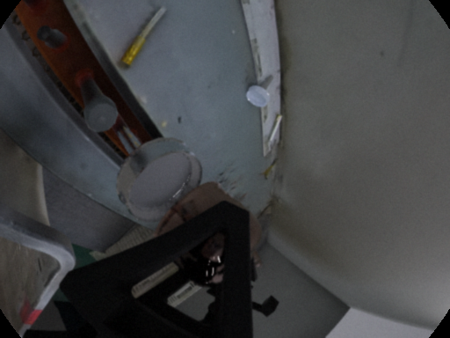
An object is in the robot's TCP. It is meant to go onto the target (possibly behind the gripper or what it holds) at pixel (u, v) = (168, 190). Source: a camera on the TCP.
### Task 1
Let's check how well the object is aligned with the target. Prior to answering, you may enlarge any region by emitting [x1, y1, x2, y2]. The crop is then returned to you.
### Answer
[100, 120, 260, 280]
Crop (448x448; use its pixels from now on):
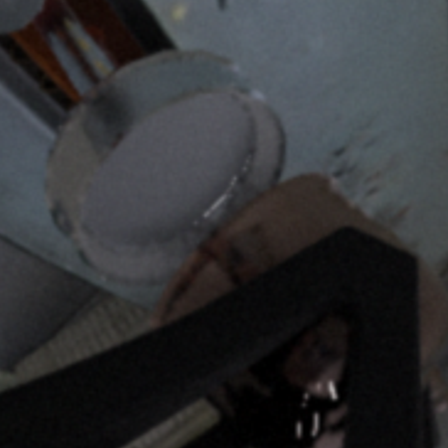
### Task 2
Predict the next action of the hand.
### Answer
Swing the object's rear end 6.6° to the near side, pivoting on its leading end. Shift the object 18 mm to the near side. Then push it straight on.
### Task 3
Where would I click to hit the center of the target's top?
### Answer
(191, 199)
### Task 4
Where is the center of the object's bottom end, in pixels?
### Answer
(252, 271)
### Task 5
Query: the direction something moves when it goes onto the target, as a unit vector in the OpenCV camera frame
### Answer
[-0.68, -0.54, 0.50]
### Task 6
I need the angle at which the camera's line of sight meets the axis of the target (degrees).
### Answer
52.2°
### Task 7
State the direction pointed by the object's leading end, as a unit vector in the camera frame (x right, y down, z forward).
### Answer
[-0.72, -0.58, 0.39]
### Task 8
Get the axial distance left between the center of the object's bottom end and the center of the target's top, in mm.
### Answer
13 mm
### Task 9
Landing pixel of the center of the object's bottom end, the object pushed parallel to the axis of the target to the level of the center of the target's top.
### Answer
(220, 235)
